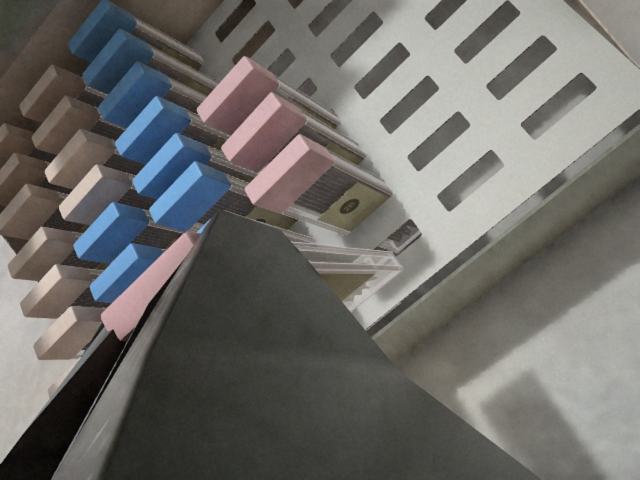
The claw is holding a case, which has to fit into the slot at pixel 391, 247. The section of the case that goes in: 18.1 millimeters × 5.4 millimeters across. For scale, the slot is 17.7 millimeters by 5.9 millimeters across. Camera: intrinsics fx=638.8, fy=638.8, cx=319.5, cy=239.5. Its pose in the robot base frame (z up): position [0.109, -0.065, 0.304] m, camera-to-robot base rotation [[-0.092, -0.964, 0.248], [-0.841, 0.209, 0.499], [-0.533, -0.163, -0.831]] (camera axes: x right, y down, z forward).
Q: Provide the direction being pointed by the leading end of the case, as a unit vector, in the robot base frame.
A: [0.13, 0.07, -0.99]
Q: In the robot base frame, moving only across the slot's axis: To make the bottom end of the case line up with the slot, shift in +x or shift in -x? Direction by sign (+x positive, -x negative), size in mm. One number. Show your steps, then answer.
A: Move down in the image ≈ -9.9 mm, along [-0.90, 0.43, 0.00]
Move away from the camera ≈ 6.4 mm, along [0.43, 0.90, 0.00]
x: -9.9 × -0.9 + 6.4 × 0.43 = 11.7 mm
So: 11.7
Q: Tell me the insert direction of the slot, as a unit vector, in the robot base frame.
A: [0.00, 0.00, -1.00]
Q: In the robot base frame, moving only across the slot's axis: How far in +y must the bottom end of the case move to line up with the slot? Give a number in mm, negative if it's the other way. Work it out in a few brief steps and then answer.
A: Move down in the image ≈ -9.9 mm, along [-0.90, 0.43, 0.00]
Move away from the camera ≈ 6.4 mm, along [0.43, 0.90, 0.00]
y: -9.9 × 0.43 + 6.4 × 0.9 = 1.5 mm
So: 1.5
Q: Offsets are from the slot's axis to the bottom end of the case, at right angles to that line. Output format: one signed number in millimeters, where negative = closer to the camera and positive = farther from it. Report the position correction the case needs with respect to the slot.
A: 6.4
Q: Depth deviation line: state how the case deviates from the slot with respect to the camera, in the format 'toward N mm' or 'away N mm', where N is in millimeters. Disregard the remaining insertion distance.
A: toward 6.4 mm
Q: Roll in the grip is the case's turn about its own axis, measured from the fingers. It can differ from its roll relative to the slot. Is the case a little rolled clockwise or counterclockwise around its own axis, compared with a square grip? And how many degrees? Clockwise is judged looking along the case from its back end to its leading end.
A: 1° clockwise
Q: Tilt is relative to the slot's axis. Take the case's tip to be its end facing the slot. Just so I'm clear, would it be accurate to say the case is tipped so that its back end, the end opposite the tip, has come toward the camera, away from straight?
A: Yes
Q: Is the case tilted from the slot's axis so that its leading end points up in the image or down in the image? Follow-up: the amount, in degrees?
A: 5° up
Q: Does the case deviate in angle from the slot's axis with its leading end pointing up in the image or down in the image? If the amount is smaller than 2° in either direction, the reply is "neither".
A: Up
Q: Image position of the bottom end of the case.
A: (369, 283)
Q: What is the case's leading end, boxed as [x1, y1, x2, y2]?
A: [335, 250, 406, 316]
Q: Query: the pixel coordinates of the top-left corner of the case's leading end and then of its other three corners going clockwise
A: (335, 297), (392, 250), (406, 269), (347, 316)
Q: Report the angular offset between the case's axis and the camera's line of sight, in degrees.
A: 23
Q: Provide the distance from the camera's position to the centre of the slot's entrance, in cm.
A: 16.6 cm
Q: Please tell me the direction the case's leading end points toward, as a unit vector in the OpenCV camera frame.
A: [0.45, 0.05, 0.89]
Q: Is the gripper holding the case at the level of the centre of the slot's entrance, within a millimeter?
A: No
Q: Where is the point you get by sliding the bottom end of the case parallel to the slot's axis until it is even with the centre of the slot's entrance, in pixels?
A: (402, 291)
